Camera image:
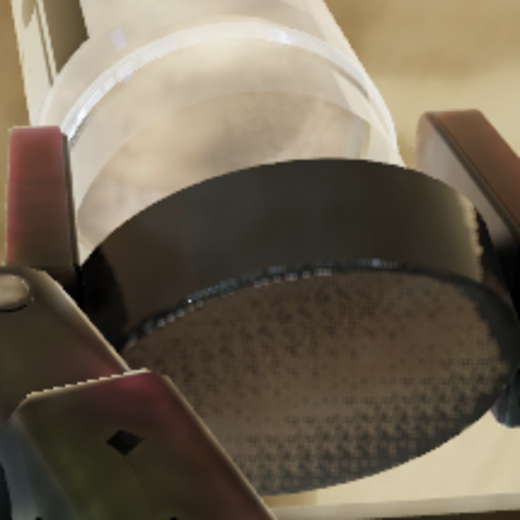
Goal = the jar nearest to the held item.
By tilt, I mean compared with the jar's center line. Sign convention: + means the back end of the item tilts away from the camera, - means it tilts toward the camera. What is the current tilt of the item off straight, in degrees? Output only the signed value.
+19
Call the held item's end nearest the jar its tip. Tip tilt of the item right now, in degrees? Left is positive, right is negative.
-6°
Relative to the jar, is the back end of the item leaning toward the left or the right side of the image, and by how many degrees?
Toward the left side, 6 degrees
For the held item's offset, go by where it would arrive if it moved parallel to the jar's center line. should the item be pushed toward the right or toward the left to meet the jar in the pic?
toward the left
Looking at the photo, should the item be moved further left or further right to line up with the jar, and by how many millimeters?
Further left, 1.7 mm
